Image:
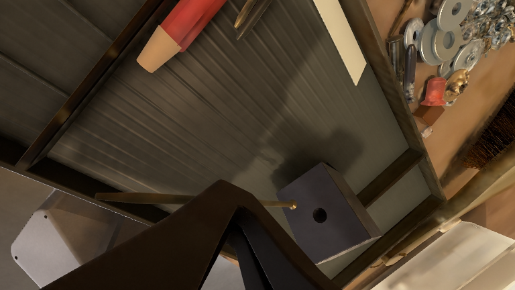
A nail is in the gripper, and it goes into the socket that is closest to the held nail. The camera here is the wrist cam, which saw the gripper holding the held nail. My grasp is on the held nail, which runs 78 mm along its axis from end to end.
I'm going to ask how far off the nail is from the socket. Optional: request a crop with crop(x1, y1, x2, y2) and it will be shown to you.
crop(240, 130, 350, 240)
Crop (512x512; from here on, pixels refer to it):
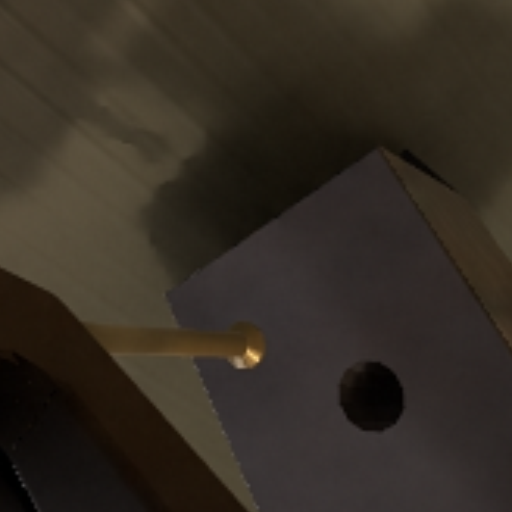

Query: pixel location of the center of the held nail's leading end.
(248, 345)

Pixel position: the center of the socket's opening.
(370, 395)

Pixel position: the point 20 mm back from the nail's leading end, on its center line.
(133, 340)

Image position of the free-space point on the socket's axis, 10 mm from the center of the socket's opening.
(329, 391)

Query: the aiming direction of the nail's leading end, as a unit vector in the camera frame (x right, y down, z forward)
[0.64, 0.24, 0.73]

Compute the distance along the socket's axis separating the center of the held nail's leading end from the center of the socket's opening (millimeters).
9 mm

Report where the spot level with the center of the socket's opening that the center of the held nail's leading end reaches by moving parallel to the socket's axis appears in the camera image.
(286, 351)

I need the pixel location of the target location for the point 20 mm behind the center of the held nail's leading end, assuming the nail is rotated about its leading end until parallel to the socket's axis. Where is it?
(138, 327)

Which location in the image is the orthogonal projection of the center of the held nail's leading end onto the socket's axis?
(335, 392)

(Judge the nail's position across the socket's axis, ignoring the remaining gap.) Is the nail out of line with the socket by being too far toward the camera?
No

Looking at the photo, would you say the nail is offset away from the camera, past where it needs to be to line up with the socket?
Yes

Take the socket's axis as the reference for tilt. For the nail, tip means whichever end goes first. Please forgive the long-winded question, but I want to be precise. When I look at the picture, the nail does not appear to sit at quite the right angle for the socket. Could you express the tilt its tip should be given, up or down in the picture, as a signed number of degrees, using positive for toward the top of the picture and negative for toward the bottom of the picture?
-3°

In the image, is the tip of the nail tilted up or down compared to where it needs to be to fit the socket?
up
